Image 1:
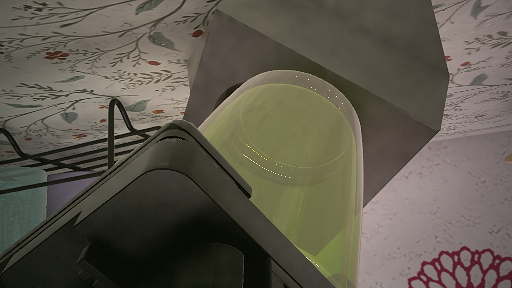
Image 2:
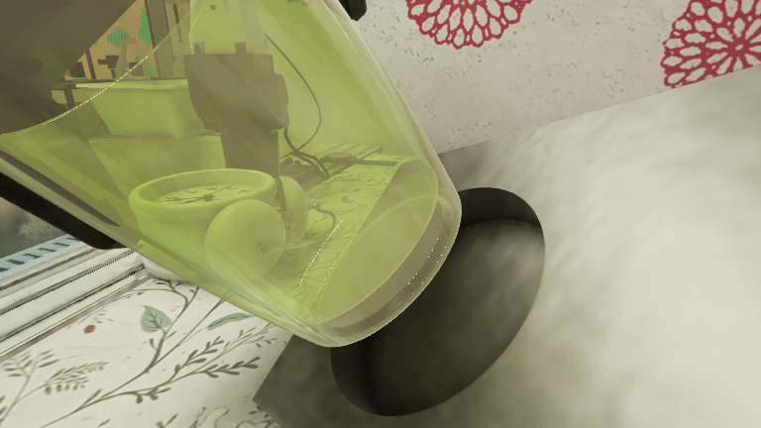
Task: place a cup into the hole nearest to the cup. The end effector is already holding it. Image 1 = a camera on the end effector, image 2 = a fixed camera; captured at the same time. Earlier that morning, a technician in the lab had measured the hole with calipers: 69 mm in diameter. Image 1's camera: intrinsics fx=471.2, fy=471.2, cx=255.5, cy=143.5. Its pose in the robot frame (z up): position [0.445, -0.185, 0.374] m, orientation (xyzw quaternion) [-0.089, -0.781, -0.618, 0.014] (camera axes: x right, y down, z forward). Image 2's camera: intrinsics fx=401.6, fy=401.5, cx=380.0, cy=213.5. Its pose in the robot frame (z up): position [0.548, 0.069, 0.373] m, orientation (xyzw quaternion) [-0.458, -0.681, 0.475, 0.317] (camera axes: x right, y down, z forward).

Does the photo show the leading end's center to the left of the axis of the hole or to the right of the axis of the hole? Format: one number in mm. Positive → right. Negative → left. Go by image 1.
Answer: 5.3

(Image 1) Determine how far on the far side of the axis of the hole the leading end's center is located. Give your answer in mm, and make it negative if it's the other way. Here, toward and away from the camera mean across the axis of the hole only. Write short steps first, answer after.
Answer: Image 1: leading end at [294, 124], hole at [275, 137]
Image 2: leading end at [381, 260], hole at [422, 283]
Let g be the gap along the axis, d the offset away from image 1's camera, and s the offset to the right in image 1
s ≈ 5.3 mm
In image 1 it looks -9.5 mm out along the axis: 0.73 g + 0.68 d - 0.01 s = -9.5
In image 2 it looks 13.9 mm out along the axis: 0.81 g - 0.53 d + 0.25 s = 13.9
Solving: g = 3.8 mm, d = -18.0 mm
So: -18.0

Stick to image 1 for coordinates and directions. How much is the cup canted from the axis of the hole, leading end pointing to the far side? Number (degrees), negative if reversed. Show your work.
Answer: If it were straight, the cup would be seen about 45° from end-on
It's seen about 41° from end-on
Its back end leans 45 - 41 = 4° to the near side, so its leading end points to the far side
So: 4

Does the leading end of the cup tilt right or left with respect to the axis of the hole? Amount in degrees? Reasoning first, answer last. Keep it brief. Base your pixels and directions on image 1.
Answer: Leading end at [294, 124]
50 mm back along its center line: [262, 203]
If it were straight, that would be at [254, 204]
The difference has a component of 6.6 px right
At about 2.55 px/mm, that's 6.6 / 2.55 = 2.6 mm
Its back end leans asin(2.6 / 50) = 3° that way, so its leading end points left
So: Left, 3°
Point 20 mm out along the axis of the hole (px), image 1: [260, 165]
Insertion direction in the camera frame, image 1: [0.37, -0.66, 0.66]
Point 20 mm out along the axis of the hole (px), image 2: [373, 239]
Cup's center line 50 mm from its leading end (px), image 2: [256, 142]
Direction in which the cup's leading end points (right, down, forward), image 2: [0.67, 0.66, 0.35]
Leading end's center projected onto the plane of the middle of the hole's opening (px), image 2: [389, 267]
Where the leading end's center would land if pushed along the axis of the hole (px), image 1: [297, 119]
